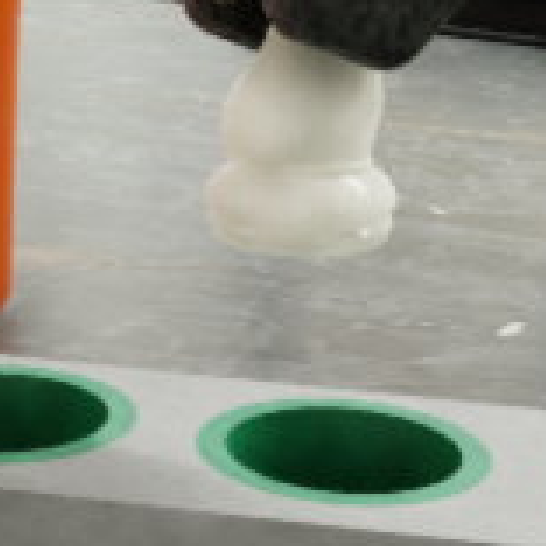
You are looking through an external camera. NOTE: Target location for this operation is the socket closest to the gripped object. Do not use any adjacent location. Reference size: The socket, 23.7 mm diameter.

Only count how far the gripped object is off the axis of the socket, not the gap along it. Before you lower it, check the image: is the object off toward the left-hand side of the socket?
Yes
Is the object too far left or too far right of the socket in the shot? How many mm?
Left, 5.7 mm
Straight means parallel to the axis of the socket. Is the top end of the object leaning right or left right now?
Left
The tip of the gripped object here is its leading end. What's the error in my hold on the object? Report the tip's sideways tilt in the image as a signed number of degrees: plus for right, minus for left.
2°
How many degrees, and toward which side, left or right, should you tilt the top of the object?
2 degrees, right
